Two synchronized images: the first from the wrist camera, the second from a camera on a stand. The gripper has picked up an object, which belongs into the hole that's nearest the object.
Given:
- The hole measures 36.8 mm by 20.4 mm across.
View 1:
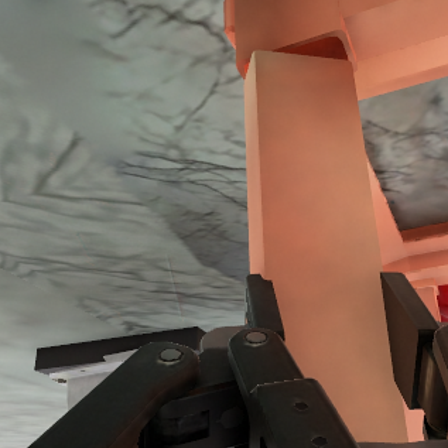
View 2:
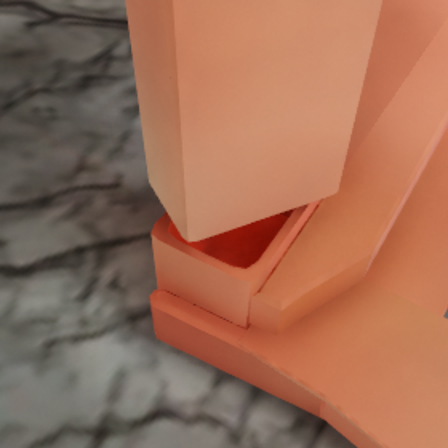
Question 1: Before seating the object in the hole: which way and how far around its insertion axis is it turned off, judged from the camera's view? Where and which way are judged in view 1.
clockwise 33.5°
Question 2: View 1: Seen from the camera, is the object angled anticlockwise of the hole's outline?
No
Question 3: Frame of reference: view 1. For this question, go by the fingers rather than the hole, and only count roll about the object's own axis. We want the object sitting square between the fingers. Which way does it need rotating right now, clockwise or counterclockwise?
It needs rotating counterclockwise, by 8.4°.
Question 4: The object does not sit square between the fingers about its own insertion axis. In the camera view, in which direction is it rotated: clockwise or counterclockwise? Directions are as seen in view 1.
Clockwise
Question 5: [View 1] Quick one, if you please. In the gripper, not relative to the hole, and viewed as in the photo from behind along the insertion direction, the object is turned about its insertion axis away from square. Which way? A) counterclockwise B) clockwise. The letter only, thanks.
B
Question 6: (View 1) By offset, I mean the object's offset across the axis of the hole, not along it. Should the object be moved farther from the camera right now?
Yes
